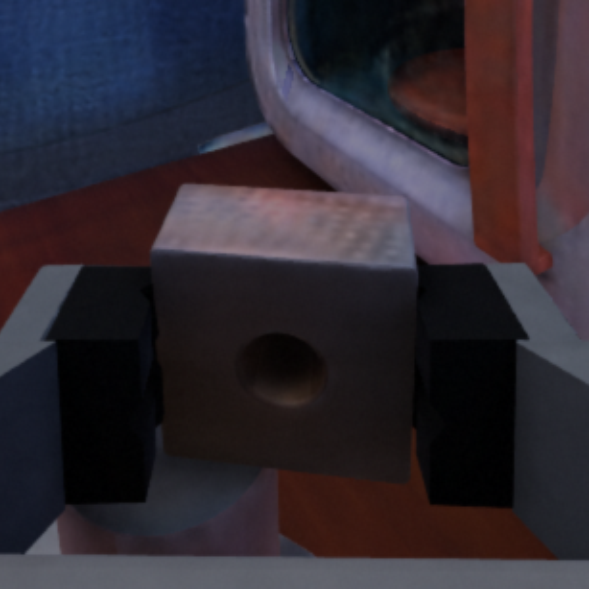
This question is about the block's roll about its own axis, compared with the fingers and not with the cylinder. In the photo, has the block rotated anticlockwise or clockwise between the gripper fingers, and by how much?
It has rotated 7° clockwise between the fingers.

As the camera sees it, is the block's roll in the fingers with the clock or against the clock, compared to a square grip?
with the clock

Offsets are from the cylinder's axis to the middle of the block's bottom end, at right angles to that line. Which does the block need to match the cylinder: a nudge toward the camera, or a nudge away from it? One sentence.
It needs a nudge away from the camera.

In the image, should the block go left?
Yes

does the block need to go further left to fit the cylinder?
yes

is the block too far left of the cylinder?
no
